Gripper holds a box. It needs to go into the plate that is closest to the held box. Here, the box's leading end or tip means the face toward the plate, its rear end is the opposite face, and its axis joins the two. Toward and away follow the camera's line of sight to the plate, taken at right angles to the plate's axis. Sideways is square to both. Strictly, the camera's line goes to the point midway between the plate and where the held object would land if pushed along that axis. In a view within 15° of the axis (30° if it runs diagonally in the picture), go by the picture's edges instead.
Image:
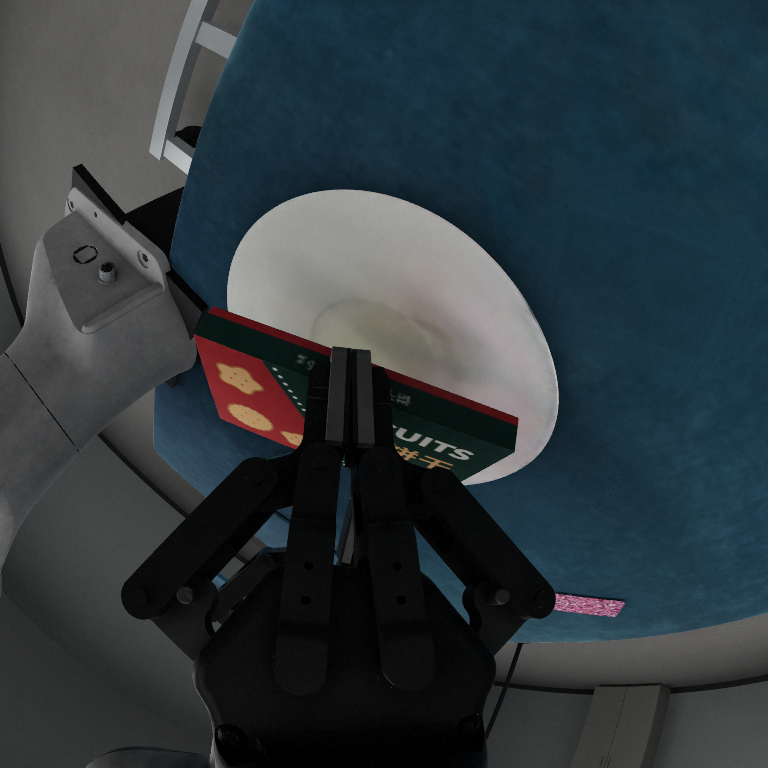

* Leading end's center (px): (346, 405)
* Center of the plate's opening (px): (368, 377)
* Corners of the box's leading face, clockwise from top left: (209, 299), (518, 417), (441, 475), (232, 396)
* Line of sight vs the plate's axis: 49.3 degrees
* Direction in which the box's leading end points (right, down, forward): [0.28, -0.81, 0.52]
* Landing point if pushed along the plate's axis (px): (375, 366)
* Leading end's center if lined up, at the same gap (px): (341, 416)

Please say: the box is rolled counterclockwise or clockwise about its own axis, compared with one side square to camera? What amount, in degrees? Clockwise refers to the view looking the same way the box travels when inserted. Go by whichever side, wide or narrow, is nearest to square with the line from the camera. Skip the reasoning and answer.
0.9 degrees counterclockwise

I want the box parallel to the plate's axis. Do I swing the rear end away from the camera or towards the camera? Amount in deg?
8.4 degrees towards

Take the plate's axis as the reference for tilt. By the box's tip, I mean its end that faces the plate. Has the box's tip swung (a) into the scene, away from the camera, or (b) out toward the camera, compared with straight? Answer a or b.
b

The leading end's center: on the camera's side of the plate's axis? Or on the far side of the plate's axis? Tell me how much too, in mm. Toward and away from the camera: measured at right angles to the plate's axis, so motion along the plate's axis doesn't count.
11 mm to the camera's side

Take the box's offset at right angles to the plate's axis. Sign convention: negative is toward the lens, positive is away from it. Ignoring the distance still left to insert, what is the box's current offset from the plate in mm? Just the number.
-11

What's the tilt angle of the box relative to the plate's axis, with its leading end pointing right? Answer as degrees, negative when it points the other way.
-12.9

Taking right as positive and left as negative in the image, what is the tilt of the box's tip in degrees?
-12.9°
